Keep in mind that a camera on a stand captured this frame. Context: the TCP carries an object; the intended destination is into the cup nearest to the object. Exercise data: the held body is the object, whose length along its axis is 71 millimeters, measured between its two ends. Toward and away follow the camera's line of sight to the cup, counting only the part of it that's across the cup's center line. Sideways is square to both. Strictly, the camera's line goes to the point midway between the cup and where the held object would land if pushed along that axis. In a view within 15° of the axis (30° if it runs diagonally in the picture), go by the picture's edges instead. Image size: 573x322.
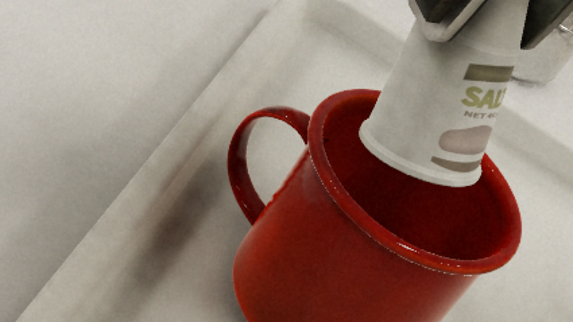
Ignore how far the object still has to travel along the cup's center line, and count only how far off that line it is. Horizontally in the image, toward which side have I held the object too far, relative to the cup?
The left.
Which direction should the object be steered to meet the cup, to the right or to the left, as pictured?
It should be steered to the right.
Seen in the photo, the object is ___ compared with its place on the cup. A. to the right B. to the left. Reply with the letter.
B
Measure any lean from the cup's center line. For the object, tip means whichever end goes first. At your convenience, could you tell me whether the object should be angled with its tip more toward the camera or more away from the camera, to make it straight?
Away
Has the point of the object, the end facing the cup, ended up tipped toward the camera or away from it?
Toward the camera
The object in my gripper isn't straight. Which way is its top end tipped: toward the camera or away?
Away from the camera.
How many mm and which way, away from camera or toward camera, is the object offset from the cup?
15.1 mm toward the camera.
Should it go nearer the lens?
No
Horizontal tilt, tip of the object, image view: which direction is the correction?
Left
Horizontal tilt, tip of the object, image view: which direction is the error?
Right
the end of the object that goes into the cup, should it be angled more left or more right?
left
